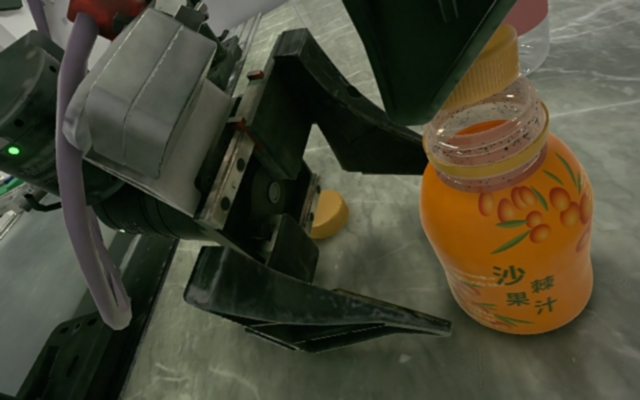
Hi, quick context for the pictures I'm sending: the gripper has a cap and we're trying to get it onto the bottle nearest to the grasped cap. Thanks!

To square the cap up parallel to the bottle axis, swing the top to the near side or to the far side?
Near side
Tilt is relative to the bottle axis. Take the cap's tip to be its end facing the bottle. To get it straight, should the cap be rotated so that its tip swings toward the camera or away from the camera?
Away from the camera
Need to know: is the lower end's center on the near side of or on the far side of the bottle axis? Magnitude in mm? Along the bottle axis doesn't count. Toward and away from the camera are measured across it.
Far side, 7 mm
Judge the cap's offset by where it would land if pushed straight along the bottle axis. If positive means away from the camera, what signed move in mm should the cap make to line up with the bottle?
-7 mm
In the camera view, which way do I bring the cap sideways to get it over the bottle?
To the right
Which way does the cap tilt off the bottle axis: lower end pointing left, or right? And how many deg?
Left, 5 deg
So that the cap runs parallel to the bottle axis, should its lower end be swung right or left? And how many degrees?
Right, 5 deg
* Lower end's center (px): (452, 83)
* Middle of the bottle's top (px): (474, 102)
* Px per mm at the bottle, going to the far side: 1.7
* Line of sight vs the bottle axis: 55 deg
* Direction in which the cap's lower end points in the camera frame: [0.34, 0.79, 0.51]
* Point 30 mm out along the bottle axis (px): (455, 15)
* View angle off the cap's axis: 70 deg
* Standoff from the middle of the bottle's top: 5 mm
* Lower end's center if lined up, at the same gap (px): (471, 88)
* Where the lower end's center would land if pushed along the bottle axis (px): (456, 96)
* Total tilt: 12 deg
